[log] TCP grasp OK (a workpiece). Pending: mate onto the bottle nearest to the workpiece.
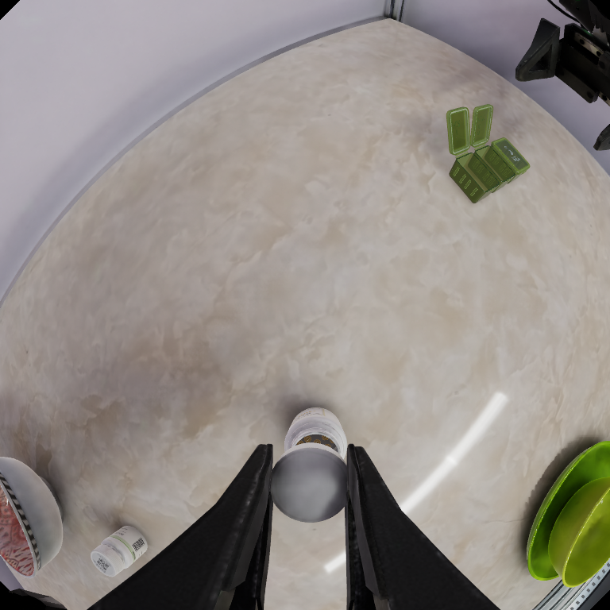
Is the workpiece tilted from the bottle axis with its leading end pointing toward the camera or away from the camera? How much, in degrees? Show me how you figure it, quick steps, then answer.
If it were straight, the workpiece would be seen about 22° from end-on
It's seen about 14° from end-on
Its tail end leans 22 - 14 = 8° toward the camera, so its leading end points away from the camera
So: away, 8 degrees
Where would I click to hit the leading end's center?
[310, 478]
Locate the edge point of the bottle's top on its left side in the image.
[289, 454]
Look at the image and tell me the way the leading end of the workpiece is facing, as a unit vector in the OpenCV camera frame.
[0.03, 0.34, 0.94]
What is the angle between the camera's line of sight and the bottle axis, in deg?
17 degrees
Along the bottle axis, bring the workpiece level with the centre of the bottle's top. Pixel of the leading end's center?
[312, 456]
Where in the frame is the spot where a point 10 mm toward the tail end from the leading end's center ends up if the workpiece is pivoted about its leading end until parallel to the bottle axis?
[310, 488]
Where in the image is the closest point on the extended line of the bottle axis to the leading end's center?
[315, 477]
